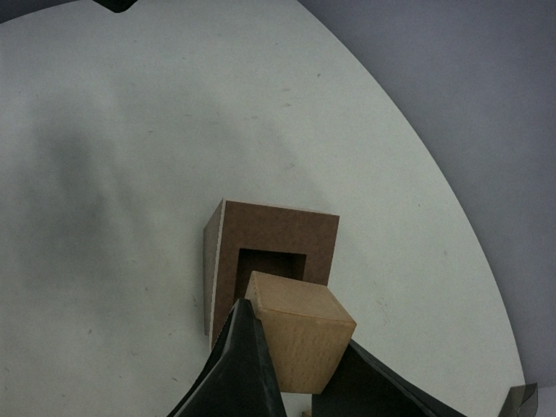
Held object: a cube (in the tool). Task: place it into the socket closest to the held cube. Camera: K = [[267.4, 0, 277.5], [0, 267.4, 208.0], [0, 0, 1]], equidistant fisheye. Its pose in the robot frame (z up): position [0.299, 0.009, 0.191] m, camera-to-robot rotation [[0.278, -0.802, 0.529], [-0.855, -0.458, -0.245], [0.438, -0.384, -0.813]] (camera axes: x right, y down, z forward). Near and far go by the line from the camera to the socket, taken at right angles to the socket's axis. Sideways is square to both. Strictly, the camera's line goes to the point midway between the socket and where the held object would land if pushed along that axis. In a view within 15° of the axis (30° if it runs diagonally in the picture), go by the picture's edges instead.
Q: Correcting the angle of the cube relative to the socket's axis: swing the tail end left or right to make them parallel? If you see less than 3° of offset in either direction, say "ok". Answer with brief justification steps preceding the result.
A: Leading end at [279, 312]
30 mm back along its center line: [295, 358]
If it were straight, that would be at [304, 354]
The difference has a component of 9.7 px left
At about 3.37 px/mm, that's 9.7 / 3.37 = 2.9 mm
Its tail end leans asin(2.9 / 30) = 6° that way, so its leading end points right
Final answer: Right
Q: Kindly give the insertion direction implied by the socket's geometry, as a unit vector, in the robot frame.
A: [0.51, 0.00, -0.86]
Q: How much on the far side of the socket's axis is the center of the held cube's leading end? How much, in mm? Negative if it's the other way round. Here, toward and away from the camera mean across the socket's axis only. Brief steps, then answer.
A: Leading end at [279, 312], socket at [269, 283]
Gap along the axis ≈ 22.9 mm
Pushed straight in, it lands at [268, 291]
Its miss has a component of 5.6 px to the far side
Scale that way ≈ 1.92 px/mm
Offset = 5.6 / 1.92 = 2.9 mm
Final answer: 2.9
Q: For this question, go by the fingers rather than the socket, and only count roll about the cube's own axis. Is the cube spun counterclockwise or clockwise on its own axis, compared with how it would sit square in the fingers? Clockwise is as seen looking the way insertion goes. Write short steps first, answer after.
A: Across its leading end, its midline runs from [242, 304] to [315, 317]
Square in the fingers, that would run from [243, 300] to [313, 322]
So it's rolled about 8° counterclockwise
Final answer: Counterclockwise
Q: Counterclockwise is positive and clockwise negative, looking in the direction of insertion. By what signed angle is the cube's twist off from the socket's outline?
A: -7°
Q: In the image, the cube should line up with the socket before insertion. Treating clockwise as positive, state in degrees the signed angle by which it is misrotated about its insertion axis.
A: +7°
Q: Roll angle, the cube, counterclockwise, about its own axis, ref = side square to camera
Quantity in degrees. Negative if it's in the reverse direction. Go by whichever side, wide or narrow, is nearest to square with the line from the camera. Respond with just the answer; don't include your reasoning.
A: -32
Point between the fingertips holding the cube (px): [298, 310]
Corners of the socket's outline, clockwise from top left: [239, 247], [306, 254], [296, 314], [232, 311]
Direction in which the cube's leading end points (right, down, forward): [-0.15, -0.12, 0.98]
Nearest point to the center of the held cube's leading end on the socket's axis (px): [281, 303]
